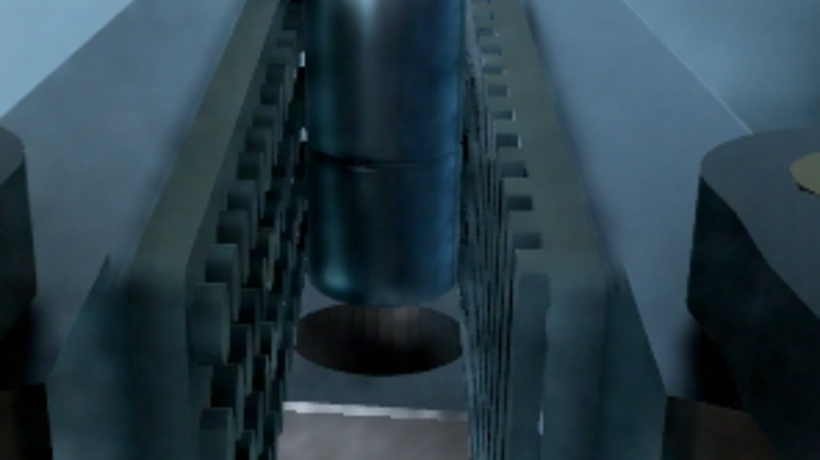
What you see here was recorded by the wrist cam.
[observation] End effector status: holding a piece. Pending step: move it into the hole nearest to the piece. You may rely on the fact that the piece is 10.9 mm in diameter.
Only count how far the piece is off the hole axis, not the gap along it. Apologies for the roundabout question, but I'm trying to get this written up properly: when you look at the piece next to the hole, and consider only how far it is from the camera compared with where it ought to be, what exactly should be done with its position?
Move it farther from the camera

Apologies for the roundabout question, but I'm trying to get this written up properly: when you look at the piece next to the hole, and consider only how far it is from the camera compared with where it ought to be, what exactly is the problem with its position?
It's too close to the camera
